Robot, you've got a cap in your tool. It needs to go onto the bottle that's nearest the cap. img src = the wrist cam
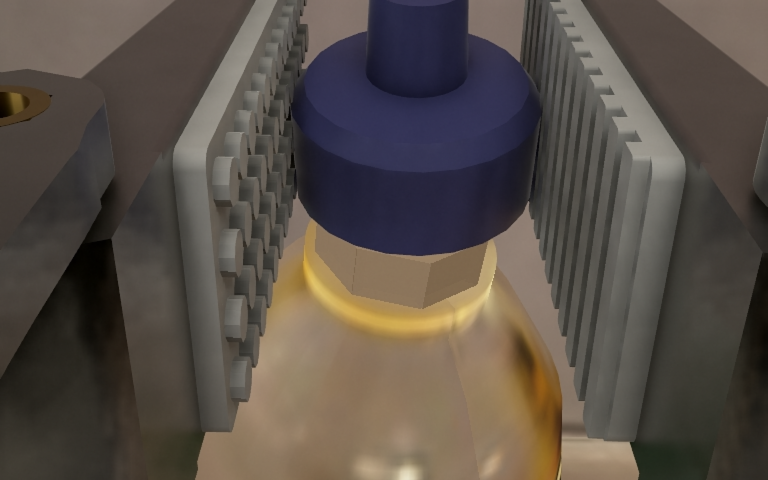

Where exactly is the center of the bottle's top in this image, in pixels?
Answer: (409, 199)
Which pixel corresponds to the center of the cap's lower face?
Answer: (413, 177)
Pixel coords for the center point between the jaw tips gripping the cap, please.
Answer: (415, 61)
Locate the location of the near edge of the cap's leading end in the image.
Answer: (400, 255)
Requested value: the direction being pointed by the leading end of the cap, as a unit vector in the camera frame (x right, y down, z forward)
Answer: [0.00, 0.75, 0.66]
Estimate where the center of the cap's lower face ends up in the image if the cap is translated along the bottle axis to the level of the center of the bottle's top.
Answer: (409, 200)
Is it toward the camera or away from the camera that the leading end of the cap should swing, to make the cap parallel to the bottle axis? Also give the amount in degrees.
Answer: 1° away
